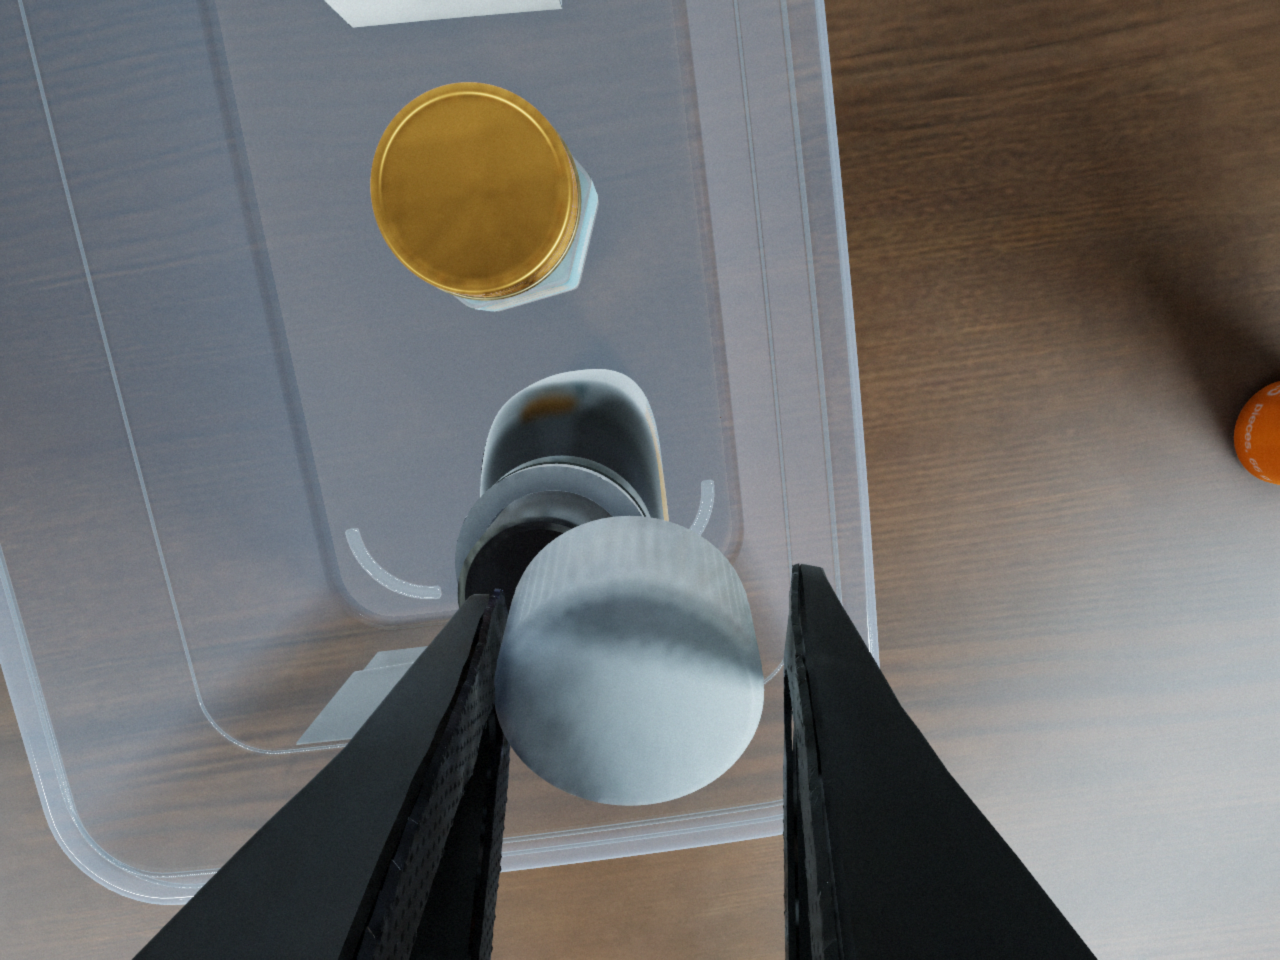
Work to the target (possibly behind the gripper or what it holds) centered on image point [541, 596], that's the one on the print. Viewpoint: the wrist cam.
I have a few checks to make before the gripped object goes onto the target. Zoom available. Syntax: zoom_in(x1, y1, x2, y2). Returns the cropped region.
zoom_in(340, 220, 1000, 880)
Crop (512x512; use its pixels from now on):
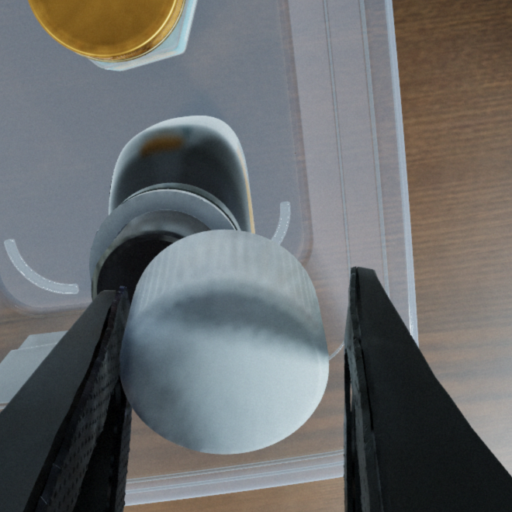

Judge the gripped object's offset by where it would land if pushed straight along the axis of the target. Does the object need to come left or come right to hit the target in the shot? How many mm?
Left, 12 mm

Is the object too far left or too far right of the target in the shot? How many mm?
Right, 12 mm

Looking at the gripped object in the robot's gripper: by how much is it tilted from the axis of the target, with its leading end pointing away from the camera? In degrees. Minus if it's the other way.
-12

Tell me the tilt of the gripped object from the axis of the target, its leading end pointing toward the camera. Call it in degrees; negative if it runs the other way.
12
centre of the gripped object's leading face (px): (225, 313)
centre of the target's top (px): (156, 292)
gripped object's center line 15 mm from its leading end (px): (224, 370)
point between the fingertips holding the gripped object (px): (229, 323)
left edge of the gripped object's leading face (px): (133, 293)
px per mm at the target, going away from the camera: 5.7
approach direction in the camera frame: [0.02, -0.17, 0.99]
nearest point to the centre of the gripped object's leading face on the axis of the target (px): (153, 299)
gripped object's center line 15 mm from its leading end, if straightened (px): (222, 349)
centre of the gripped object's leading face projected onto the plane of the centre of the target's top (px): (225, 305)
